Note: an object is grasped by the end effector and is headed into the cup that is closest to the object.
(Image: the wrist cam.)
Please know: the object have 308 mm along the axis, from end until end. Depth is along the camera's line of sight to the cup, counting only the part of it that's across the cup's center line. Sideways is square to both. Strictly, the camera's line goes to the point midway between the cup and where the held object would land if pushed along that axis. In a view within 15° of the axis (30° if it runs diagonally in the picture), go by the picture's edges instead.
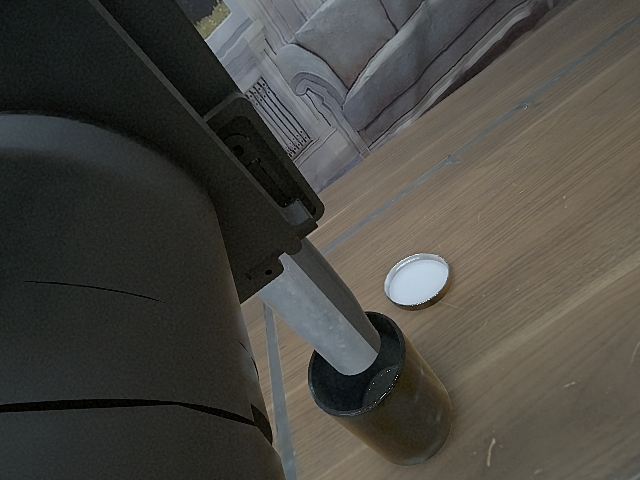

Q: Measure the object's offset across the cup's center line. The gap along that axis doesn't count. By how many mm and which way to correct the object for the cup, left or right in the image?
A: 7 mm left
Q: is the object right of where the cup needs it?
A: yes
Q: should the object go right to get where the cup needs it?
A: no
